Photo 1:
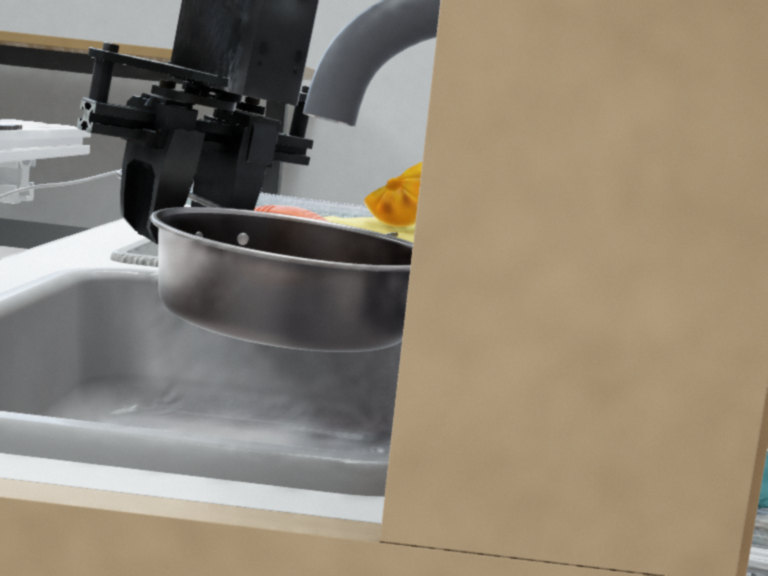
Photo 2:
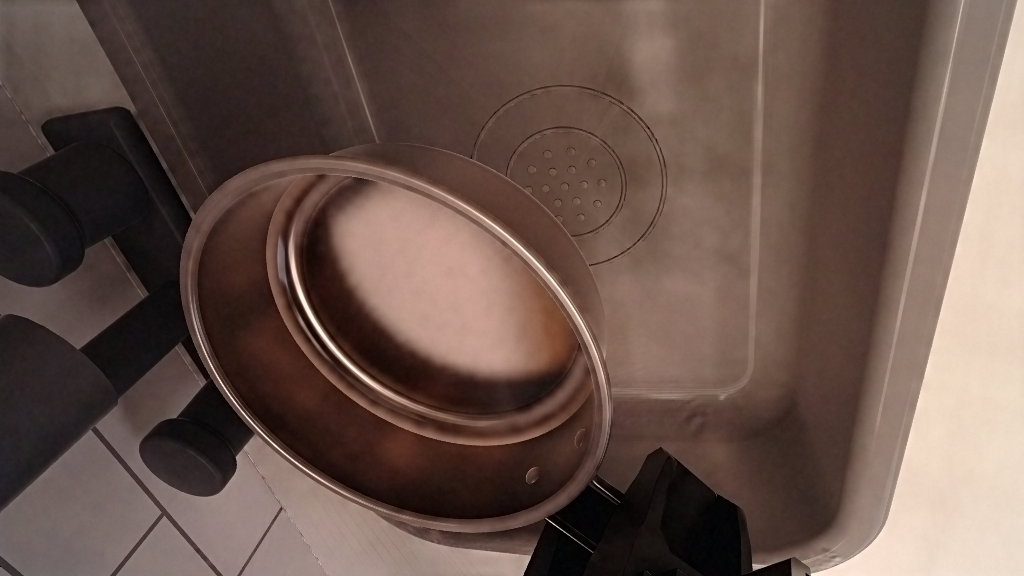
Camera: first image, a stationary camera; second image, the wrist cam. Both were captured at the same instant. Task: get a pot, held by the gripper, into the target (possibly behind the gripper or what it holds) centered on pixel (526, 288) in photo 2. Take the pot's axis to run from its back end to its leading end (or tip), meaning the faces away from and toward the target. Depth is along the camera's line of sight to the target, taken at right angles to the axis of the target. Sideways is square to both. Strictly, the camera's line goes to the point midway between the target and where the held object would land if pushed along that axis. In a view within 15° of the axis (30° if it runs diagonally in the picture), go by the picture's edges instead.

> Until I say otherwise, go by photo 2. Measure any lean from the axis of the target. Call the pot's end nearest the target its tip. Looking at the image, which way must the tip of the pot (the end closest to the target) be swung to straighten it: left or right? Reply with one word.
left
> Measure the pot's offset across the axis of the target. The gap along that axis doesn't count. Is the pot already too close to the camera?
No
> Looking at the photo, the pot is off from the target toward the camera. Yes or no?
No
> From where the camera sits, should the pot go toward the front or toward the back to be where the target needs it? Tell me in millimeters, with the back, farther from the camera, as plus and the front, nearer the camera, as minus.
-10.7 mm
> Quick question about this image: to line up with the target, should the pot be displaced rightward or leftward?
It should be displaced rightward.
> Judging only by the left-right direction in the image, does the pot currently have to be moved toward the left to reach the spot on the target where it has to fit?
No
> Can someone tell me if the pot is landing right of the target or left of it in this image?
It's landing left of it.
